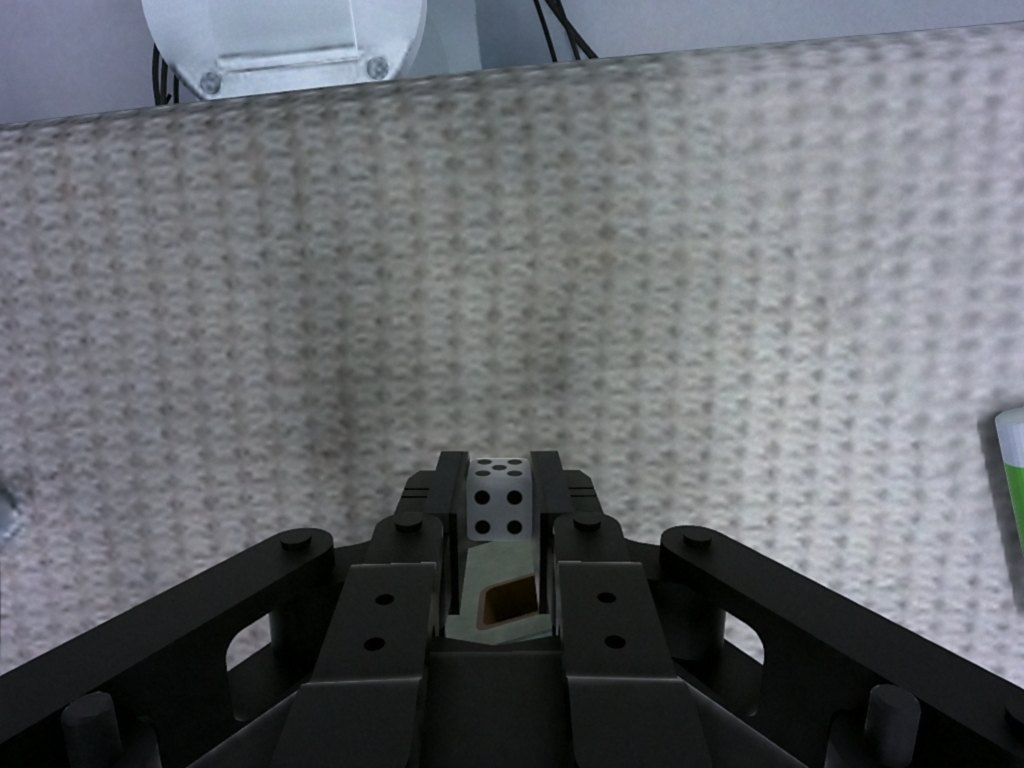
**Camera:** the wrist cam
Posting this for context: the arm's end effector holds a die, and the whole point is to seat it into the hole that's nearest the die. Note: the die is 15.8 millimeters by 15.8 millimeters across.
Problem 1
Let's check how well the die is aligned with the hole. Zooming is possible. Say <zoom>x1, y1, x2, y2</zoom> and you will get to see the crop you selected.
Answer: <zoom>330, 410, 680, 760</zoom>
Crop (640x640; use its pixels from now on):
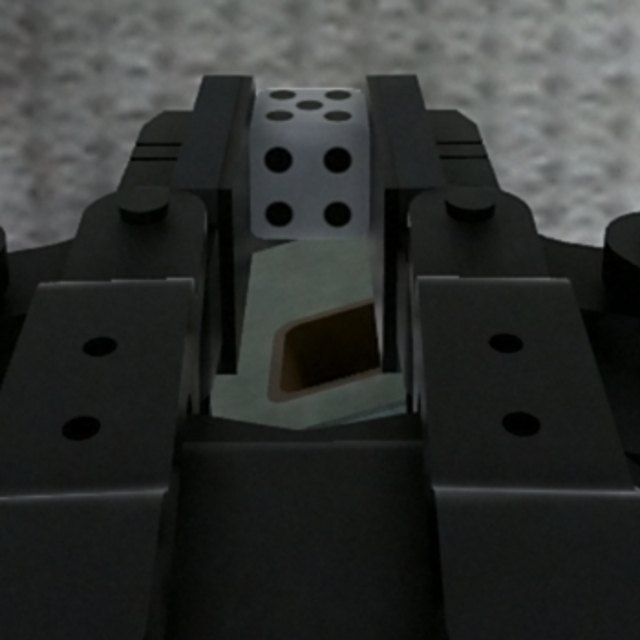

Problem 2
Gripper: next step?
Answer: Tilt the die's rear end 17° to the left and 8° further from the camera, pivoting on its leading end. Shift the die 0.84 cm further from the camera. Then push it straight in.
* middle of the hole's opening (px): (347, 341)
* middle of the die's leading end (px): (310, 215)
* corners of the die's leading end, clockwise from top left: (256, 190), (366, 190), (369, 244), (248, 243)
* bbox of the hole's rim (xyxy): [278, 291, 417, 396]
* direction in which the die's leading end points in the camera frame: [0.00, 0.97, 0.24]
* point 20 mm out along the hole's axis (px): (304, 215)
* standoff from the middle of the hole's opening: 2.27 cm
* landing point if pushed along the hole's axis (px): (360, 366)
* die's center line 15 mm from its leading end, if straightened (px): (275, 112)
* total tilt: 18°
